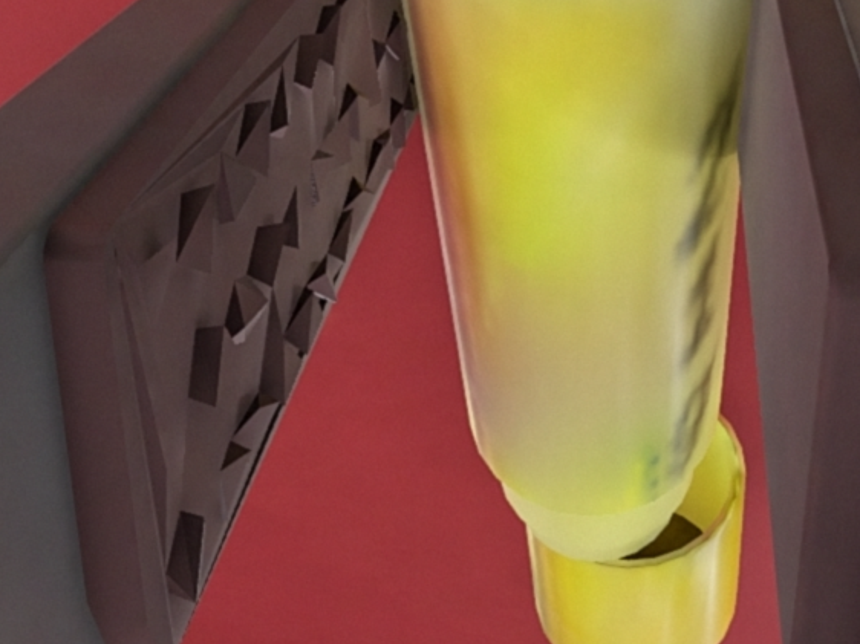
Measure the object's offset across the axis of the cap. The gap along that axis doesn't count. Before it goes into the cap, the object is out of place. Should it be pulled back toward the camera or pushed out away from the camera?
Pushed out
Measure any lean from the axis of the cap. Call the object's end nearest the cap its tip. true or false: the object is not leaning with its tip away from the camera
false
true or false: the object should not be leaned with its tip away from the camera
true
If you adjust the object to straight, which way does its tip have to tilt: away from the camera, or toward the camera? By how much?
Toward the camera, 5 degrees
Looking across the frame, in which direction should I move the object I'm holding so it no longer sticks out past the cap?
To the right.
